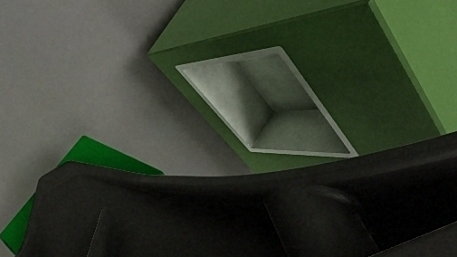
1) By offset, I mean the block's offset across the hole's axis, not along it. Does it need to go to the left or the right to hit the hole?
right
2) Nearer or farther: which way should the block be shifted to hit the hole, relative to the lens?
Nearer
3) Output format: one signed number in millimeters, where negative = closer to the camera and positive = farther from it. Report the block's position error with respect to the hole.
5.4
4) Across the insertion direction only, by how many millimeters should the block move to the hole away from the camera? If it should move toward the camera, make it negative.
-5.4 mm
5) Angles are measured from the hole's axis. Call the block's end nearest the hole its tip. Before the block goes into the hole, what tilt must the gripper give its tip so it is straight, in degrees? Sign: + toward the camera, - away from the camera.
-3°
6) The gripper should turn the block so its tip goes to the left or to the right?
So the tip goes to the left.
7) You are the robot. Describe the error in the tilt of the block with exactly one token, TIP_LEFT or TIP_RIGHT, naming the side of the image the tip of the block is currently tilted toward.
TIP_RIGHT
